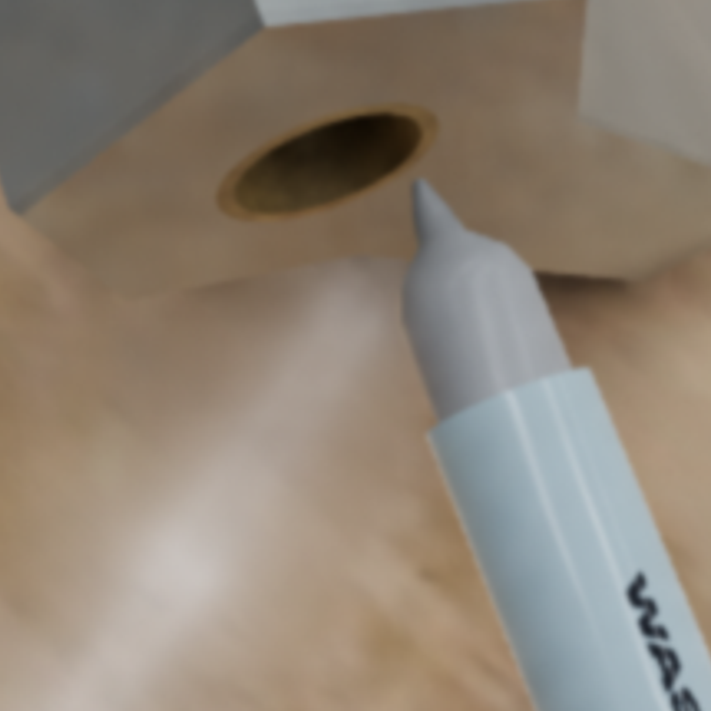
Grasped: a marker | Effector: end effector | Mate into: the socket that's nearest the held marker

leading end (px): (417, 181)
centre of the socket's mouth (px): (328, 166)
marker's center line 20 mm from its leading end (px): (539, 485)
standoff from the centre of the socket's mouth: 3.0 mm
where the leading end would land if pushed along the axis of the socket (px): (400, 138)
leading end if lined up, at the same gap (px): (345, 209)
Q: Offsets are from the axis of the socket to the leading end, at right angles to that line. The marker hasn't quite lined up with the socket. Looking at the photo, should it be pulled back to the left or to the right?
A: It should be pulled back to the left.
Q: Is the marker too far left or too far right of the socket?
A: right
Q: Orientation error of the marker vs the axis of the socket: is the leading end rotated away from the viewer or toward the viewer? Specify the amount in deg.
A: 2° toward
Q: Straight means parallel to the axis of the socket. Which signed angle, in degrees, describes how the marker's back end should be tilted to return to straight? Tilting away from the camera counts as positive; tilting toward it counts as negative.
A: -2°
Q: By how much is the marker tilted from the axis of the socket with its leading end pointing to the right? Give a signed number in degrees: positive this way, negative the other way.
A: 0
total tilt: 2°
